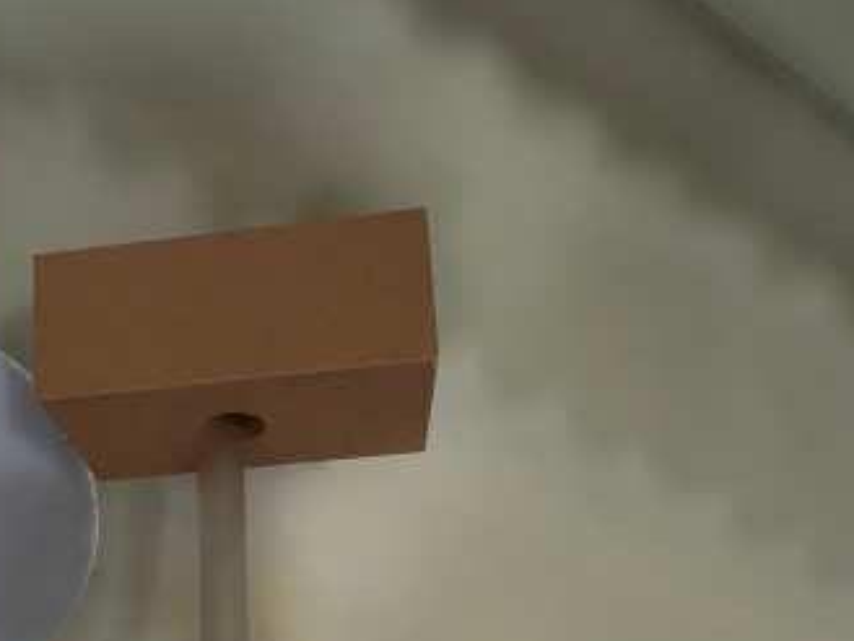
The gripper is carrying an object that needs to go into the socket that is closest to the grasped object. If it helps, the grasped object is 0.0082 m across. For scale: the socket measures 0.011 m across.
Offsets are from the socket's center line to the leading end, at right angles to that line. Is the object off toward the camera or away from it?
away

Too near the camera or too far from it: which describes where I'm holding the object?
Too far from it.

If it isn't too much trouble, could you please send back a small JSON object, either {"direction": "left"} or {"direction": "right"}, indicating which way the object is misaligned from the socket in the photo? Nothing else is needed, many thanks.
{"direction": "left"}

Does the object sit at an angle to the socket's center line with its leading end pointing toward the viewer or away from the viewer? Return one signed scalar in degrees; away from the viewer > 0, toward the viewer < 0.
0
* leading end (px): [220, 459]
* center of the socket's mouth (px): [233, 427]
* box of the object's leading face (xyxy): [197, 449, 244, 468]
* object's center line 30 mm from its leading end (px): [224, 624]
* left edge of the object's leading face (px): [197, 459]
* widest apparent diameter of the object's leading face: 47 px
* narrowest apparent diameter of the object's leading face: 20 px
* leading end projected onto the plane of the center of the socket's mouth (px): [220, 443]
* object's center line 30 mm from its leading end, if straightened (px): [227, 624]
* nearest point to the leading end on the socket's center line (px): [233, 444]
